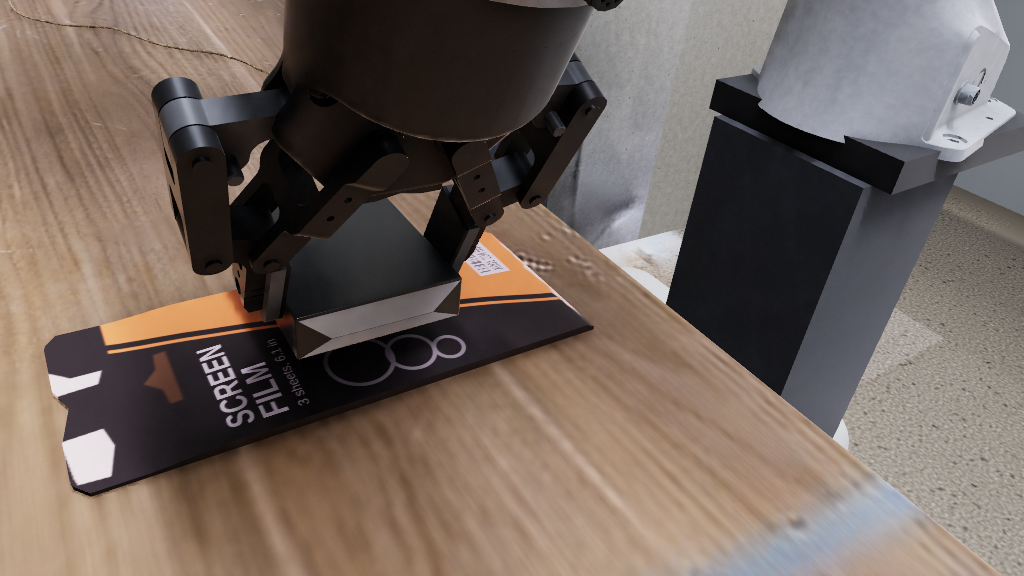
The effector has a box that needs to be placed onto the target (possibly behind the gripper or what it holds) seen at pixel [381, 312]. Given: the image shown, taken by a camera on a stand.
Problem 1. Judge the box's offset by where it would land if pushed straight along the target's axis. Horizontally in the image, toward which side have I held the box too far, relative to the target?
The left.
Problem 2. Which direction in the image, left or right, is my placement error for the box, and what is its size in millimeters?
Left, 17.1 mm
